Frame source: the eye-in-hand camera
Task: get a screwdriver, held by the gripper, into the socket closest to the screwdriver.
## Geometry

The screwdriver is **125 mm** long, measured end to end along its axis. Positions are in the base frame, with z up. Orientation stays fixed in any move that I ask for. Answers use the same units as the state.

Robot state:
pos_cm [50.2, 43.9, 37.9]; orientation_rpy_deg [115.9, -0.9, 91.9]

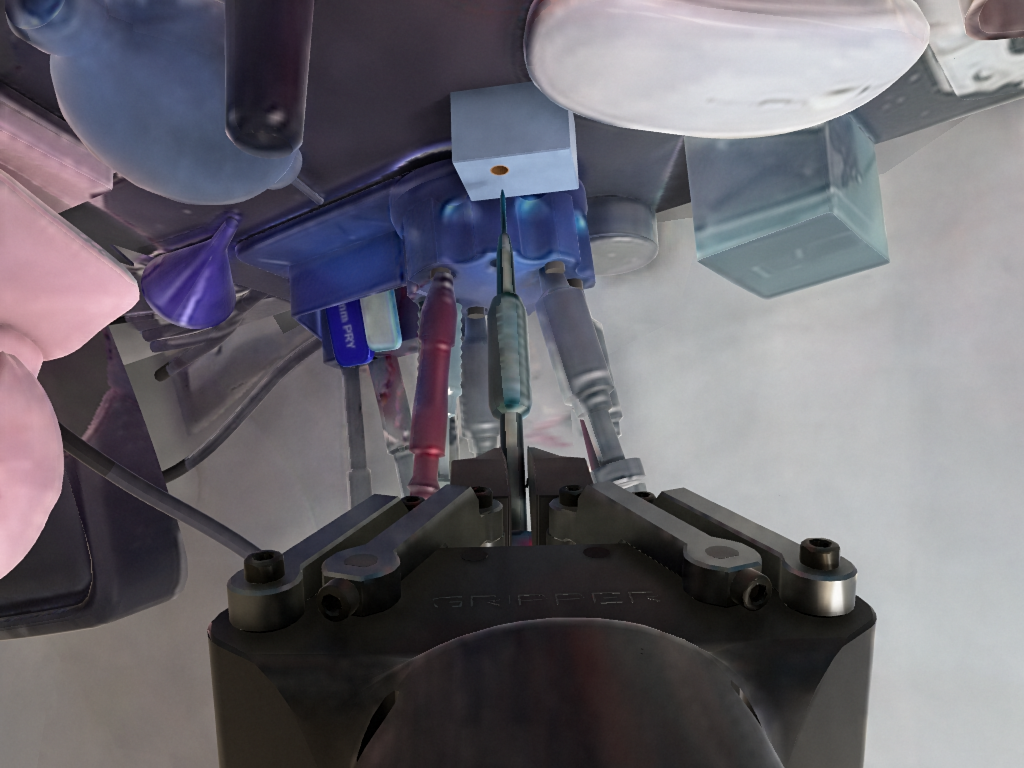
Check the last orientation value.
[115.9, -0.9, 91.9]
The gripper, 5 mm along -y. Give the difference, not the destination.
[0.0, -0.5, 0.0]
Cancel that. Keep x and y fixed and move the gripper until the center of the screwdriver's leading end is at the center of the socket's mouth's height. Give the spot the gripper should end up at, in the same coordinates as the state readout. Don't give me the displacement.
[50.2, 43.9, 37.4]
